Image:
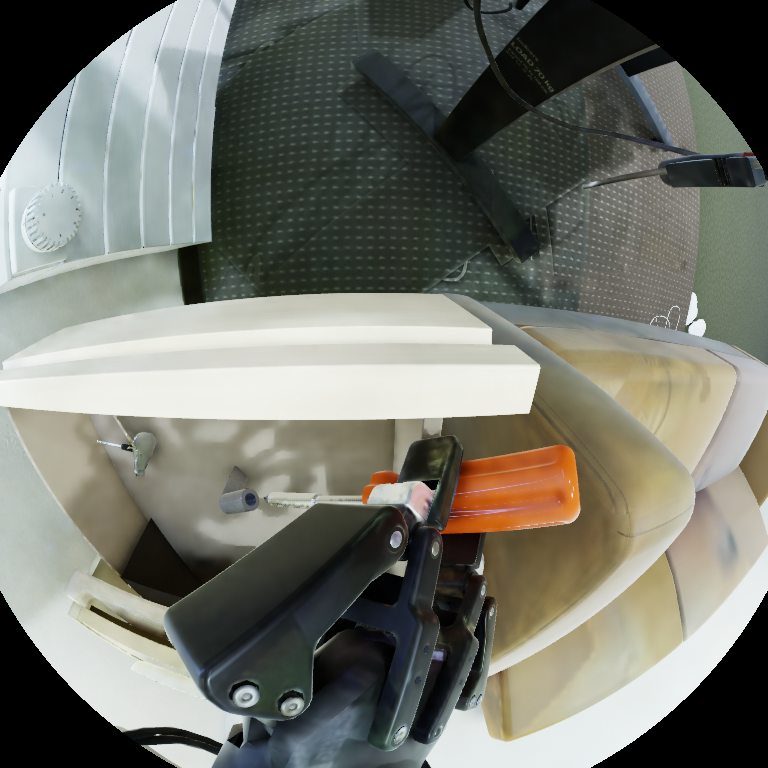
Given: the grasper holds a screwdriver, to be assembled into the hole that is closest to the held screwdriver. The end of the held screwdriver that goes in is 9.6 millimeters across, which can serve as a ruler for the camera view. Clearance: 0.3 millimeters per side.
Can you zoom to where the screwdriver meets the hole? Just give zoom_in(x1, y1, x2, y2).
zoom_in(220, 460, 320, 560)
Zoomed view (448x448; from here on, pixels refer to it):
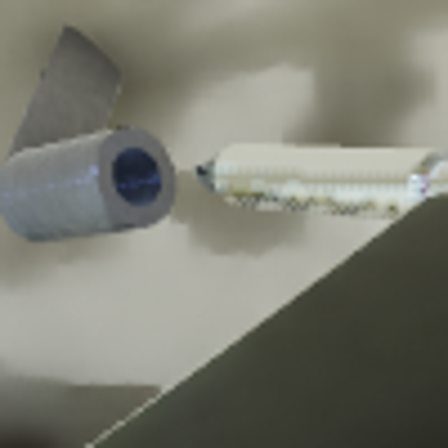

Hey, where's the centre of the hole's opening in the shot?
[137, 177]

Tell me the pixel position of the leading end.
[196, 171]

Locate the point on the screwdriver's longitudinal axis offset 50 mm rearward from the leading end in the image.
[393, 184]

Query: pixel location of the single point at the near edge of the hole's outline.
[113, 181]

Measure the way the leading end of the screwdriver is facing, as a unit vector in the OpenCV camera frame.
[-0.80, 0.24, 0.55]

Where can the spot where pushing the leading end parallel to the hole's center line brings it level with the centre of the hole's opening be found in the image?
[133, 184]

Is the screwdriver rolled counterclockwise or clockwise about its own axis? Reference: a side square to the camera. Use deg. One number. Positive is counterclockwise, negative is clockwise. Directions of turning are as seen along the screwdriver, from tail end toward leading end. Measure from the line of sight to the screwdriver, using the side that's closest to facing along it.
32

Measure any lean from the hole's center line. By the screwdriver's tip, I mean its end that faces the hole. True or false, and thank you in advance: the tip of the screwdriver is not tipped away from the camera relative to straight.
False

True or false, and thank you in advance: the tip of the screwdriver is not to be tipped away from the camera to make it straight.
True

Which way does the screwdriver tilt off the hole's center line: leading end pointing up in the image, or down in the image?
up

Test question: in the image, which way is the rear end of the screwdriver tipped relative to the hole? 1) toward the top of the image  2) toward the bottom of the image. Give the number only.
2
